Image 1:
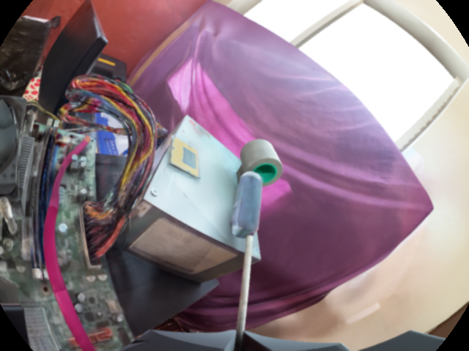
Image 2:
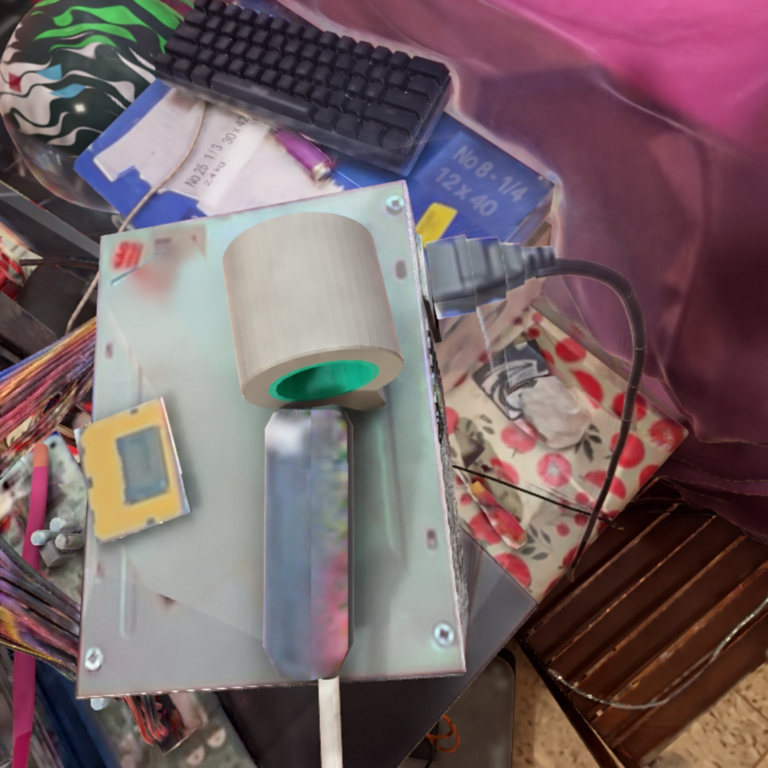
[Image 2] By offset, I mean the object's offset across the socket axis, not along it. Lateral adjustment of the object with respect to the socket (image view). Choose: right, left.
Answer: Right
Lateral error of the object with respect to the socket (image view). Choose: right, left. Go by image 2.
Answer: Left
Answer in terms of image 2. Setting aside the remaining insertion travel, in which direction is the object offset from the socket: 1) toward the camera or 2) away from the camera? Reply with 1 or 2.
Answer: 2
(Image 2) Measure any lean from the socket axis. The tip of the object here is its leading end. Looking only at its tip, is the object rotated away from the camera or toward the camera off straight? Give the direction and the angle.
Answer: Toward the camera, 13°
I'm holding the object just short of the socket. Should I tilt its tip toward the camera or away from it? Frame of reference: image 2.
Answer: Away from the camera.
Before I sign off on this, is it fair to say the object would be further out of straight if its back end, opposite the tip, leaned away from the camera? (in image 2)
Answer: Yes
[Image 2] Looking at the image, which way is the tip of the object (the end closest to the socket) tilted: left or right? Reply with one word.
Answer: right
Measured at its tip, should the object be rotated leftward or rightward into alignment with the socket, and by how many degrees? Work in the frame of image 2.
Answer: Leftward, 10°
